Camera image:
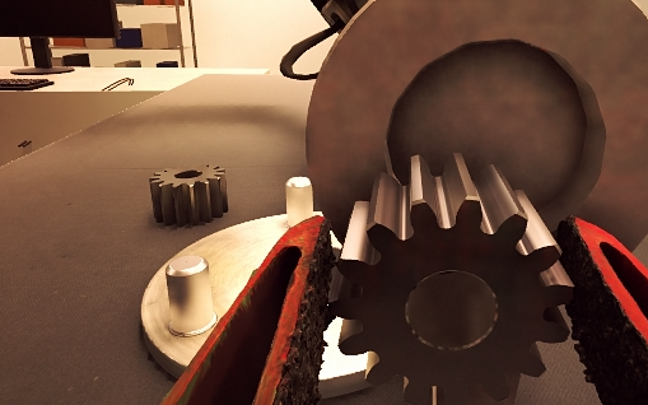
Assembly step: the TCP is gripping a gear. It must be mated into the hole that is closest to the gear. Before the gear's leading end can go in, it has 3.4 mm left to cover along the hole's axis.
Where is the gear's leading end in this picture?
(441, 243)
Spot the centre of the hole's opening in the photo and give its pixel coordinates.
(494, 151)
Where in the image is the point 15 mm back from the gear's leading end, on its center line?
(446, 279)
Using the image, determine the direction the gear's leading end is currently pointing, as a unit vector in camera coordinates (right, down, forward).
[0.01, -0.28, 0.96]
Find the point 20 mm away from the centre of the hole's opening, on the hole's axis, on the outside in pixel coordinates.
(513, 183)
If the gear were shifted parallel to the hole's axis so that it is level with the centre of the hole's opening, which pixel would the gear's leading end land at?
(440, 236)
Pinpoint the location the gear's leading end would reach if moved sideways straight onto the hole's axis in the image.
(497, 156)
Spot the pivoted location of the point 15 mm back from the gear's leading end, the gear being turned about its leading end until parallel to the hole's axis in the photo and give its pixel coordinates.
(446, 279)
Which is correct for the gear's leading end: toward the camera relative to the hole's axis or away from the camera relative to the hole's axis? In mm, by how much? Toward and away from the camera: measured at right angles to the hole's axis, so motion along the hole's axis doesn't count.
away, 15.6 mm
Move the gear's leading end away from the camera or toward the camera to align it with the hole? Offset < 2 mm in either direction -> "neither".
toward
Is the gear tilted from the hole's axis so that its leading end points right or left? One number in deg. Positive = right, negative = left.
0
